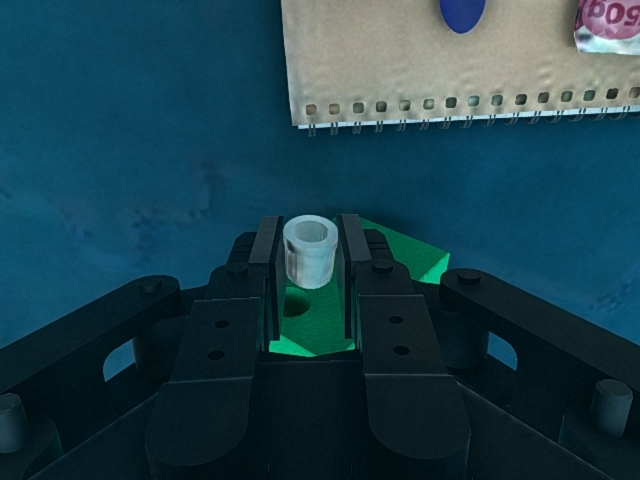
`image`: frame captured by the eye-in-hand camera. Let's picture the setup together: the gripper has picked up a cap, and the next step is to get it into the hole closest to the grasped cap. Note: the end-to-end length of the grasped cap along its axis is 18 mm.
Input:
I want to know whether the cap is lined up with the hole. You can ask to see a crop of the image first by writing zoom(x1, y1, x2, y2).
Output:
zoom(200, 220, 390, 410)
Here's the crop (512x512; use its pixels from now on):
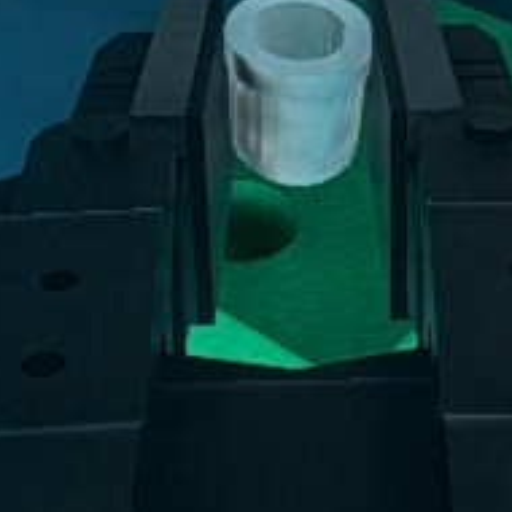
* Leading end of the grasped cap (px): (294, 151)
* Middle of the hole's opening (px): (236, 219)
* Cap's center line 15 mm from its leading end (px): (300, 50)
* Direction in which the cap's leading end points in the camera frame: [-0.05, 0.78, 0.62]
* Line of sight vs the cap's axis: 47 deg
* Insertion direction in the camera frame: [-0.04, 0.84, 0.54]
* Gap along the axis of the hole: 17 mm
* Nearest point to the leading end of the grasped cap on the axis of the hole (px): (237, 107)
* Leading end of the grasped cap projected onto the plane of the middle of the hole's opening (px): (290, 266)
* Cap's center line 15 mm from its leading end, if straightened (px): (298, 41)

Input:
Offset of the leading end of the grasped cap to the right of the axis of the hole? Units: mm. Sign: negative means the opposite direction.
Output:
7

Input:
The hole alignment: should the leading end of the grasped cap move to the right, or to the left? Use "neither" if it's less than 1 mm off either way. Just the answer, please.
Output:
Left

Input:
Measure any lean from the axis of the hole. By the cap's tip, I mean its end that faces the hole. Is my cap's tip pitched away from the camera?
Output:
Yes.

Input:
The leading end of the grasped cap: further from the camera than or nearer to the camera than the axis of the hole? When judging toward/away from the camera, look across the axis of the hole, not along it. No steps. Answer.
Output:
Nearer

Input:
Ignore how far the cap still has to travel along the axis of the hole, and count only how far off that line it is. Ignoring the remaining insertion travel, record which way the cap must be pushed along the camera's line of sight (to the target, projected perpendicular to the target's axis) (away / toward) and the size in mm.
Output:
Away, 9 mm
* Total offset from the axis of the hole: 11 mm
